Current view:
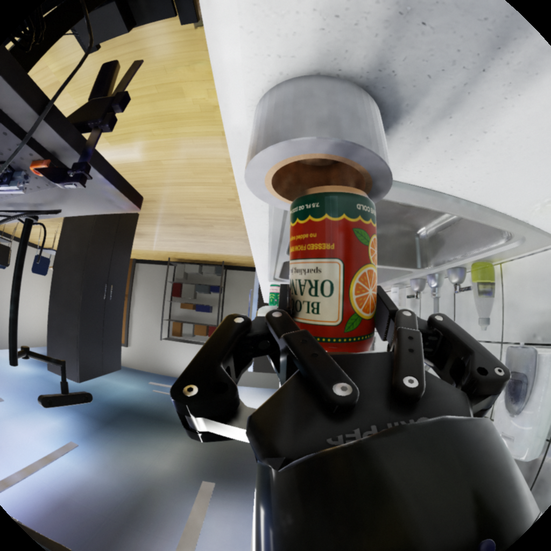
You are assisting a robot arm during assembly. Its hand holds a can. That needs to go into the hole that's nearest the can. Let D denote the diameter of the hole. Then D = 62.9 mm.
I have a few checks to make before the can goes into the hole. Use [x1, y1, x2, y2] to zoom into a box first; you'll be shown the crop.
[150, 50, 490, 390]
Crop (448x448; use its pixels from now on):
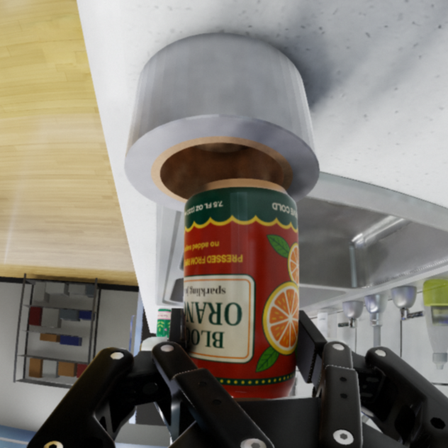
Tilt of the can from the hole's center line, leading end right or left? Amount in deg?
1.3 degrees left
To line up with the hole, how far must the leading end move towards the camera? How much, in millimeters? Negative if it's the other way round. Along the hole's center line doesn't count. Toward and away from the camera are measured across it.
5.7
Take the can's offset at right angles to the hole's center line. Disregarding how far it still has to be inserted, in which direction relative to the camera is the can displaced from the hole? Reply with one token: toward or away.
away
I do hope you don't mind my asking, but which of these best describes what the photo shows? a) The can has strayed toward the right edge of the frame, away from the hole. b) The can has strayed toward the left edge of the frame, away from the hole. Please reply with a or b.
a
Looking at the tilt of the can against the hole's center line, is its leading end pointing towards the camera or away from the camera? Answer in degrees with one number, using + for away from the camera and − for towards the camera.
-9.6
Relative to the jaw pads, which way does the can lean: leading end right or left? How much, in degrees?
0.1 degrees left
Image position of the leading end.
(240, 194)
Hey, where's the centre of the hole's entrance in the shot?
(221, 179)
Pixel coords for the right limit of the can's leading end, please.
(286, 194)
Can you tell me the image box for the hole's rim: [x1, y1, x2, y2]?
[160, 142, 283, 205]
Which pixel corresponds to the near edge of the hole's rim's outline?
(219, 142)
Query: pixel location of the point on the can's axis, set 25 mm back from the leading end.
(241, 241)
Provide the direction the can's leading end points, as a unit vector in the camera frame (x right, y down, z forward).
[0.02, -1.00, 0.00]
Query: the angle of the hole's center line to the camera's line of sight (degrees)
59.6
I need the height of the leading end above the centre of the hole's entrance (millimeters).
5.5
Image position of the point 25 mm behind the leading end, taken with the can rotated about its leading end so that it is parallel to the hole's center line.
(240, 239)
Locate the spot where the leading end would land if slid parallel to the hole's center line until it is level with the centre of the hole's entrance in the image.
(239, 184)
